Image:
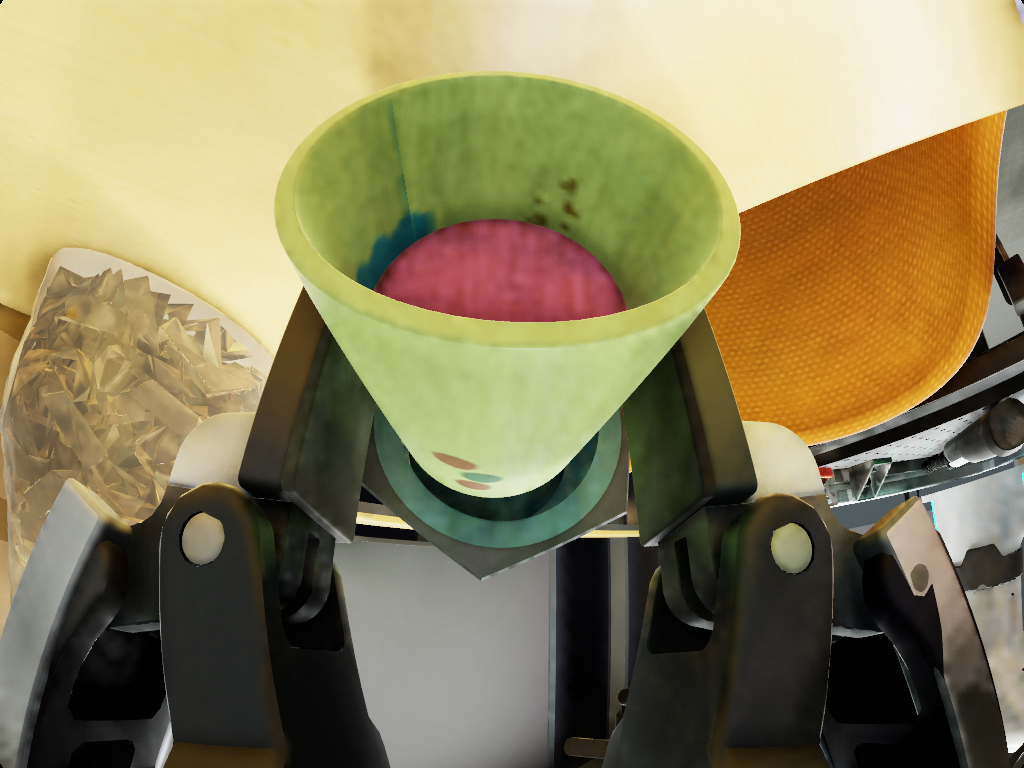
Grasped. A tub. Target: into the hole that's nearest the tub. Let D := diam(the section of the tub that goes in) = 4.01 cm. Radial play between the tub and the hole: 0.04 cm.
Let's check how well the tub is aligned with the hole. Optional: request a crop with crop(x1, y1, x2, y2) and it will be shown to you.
crop(210, 120, 730, 640)
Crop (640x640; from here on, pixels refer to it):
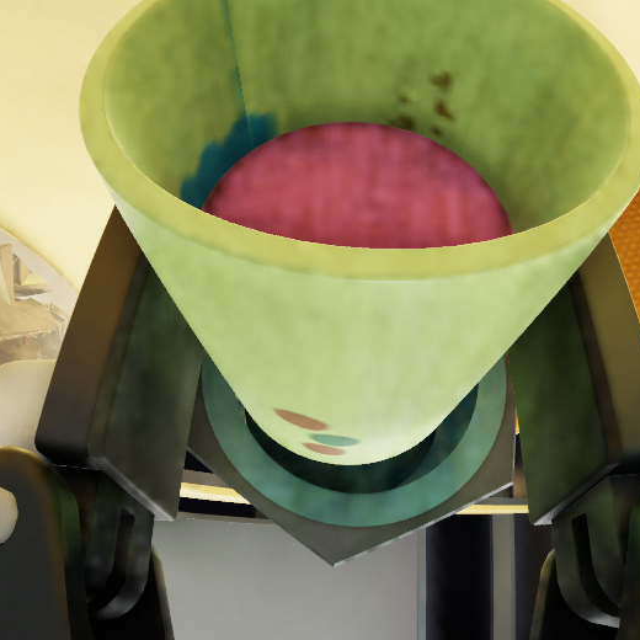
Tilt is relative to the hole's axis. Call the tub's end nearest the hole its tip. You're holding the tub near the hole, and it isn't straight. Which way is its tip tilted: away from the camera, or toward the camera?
toward
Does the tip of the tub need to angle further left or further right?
Further left
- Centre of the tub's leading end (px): (347, 355)
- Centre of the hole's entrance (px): (359, 367)
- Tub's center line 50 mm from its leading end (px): (368, 93)
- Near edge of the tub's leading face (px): (305, 459)
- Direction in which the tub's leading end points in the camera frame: [-0.07, 0.48, 0.87]
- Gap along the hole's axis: 2.7 mm
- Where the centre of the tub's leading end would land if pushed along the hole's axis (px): (345, 360)
